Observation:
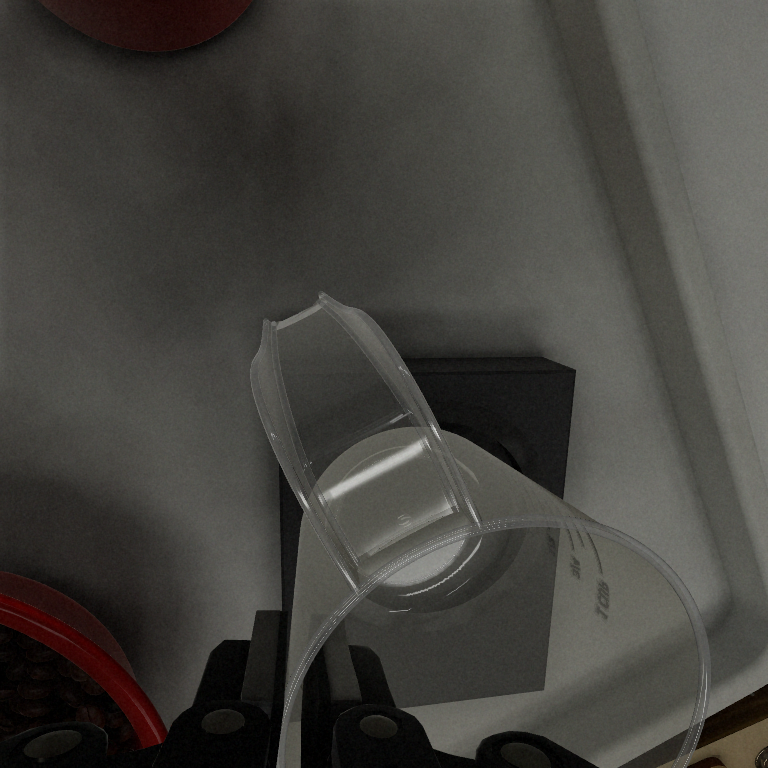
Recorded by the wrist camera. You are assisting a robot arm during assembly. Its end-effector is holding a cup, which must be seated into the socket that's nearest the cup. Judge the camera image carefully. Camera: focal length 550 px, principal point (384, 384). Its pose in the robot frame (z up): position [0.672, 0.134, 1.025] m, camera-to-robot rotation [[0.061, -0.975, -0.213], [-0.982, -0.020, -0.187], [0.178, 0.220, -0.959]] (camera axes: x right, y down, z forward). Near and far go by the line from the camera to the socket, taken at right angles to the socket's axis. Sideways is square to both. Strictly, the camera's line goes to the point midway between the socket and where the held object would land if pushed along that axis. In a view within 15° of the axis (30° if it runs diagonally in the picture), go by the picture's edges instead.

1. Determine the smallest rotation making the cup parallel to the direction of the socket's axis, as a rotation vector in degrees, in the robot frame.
[0, -1, 0]

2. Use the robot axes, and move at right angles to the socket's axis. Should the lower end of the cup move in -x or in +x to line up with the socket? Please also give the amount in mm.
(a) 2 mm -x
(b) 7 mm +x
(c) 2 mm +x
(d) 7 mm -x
d

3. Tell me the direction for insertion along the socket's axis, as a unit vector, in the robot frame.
[0.00, 0.00, -1.00]

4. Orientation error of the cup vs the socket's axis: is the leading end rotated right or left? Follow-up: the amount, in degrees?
left, 0.6°

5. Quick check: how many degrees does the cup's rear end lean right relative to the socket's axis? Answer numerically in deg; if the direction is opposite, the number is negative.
0.6

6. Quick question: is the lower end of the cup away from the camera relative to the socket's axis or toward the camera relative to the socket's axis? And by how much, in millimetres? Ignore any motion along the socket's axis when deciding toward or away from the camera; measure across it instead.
toward, 12 mm

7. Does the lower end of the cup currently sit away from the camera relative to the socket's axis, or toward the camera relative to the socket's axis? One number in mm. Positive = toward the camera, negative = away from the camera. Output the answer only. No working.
12

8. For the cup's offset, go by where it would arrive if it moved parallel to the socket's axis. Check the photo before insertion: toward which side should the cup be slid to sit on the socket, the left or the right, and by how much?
The right, 8 mm

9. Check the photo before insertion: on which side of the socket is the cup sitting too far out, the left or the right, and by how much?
The left, 8 mm

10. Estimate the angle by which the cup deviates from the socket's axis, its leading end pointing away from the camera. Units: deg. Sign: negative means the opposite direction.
0.5

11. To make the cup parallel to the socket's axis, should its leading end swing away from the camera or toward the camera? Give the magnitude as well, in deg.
toward, 0.5°
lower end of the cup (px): (403, 519)
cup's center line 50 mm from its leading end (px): (449, 611)
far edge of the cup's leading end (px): (439, 585)
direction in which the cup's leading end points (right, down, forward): [-0.18, -0.21, 0.96]
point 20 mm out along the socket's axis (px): (449, 550)
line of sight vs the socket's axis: 30.9°
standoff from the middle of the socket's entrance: 11 mm
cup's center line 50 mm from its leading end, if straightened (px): (448, 614)
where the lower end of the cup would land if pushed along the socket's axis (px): (397, 504)
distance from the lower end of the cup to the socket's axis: 15 mm
